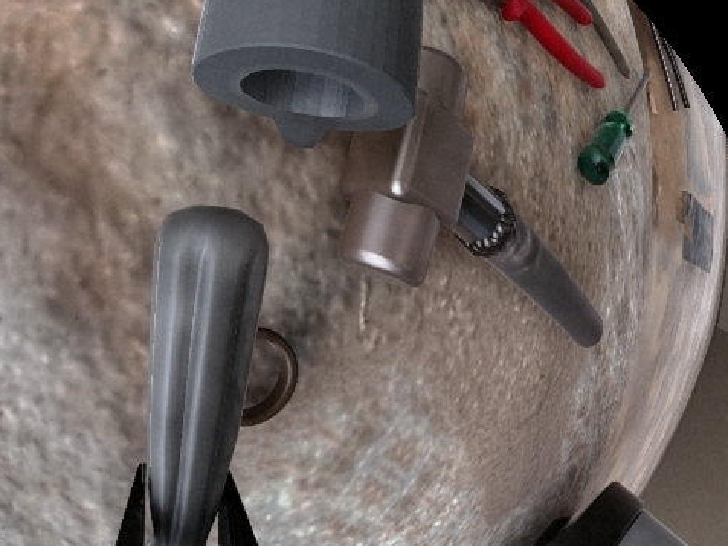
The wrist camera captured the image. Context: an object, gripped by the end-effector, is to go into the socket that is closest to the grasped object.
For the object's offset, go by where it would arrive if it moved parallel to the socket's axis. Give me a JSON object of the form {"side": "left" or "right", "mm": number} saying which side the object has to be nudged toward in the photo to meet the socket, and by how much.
{"side": "right", "mm": 13}
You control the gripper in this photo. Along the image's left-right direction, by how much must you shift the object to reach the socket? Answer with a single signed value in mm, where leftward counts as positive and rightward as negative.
-13 mm
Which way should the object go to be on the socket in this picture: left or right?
right
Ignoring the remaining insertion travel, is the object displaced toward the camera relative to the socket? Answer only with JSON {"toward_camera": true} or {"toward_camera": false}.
{"toward_camera": true}
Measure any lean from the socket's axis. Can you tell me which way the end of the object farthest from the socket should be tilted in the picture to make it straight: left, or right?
Left
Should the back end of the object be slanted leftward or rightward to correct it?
It should be slanted leftward.
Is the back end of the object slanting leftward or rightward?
It slants rightward.
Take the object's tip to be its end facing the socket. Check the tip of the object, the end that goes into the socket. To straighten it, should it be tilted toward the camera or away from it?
Toward the camera
